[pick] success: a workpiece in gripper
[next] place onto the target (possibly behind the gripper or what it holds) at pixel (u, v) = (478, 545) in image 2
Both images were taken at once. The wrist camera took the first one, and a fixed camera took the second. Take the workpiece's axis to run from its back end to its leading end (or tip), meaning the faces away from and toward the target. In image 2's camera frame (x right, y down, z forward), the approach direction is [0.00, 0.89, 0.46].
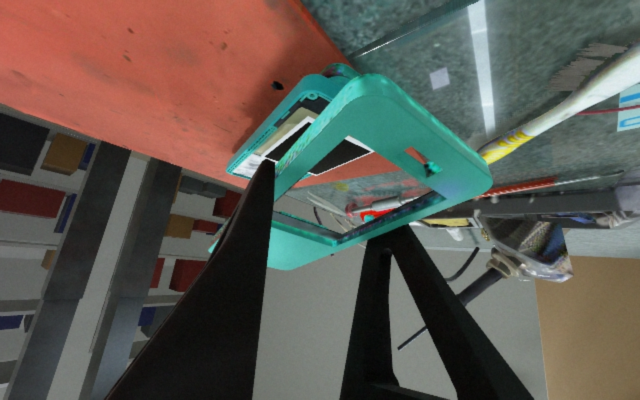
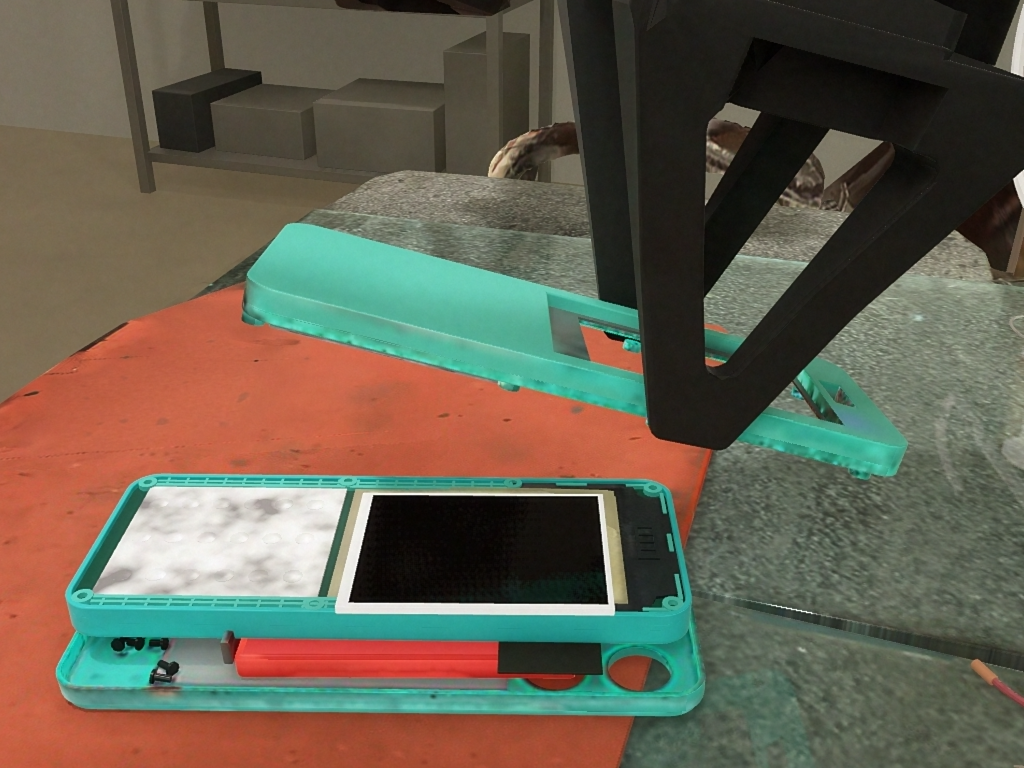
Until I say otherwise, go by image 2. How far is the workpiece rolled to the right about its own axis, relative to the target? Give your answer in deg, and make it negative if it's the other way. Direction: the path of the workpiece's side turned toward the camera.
1

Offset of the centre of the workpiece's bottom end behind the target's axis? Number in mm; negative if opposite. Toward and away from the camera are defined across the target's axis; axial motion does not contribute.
10.6

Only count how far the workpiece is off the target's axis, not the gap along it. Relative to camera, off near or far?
Far

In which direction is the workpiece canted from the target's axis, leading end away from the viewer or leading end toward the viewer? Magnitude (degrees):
8 degrees toward

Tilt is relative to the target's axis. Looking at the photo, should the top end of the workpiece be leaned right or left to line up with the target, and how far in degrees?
Left, 15°

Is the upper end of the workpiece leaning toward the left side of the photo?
No

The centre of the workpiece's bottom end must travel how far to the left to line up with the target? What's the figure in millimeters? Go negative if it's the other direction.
16.1

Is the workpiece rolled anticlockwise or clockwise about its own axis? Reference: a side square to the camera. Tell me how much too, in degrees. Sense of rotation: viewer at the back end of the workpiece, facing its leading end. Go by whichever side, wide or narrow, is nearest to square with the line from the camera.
9 degrees anticlockwise
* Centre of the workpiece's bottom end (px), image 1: x=302, y=213
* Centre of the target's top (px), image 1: x=312, y=154
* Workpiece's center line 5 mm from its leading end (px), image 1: x=301, y=223
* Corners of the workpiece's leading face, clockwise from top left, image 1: x=346, y=72, x=473, y=169, x=288, y=257, x=210, y=237
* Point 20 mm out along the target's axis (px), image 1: x=308, y=189
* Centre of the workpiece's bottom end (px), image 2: x=558, y=363
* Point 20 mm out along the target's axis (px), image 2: x=477, y=462
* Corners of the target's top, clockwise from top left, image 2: x=361, y=490, x=604, y=492, x=616, y=609, x=332, y=606
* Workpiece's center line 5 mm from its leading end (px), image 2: x=565, y=341
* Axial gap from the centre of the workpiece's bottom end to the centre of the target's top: 36.9 mm
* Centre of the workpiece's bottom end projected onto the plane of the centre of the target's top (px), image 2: x=555, y=516
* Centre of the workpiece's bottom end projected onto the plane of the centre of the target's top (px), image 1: x=312, y=137

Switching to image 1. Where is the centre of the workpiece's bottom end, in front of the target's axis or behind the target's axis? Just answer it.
In front
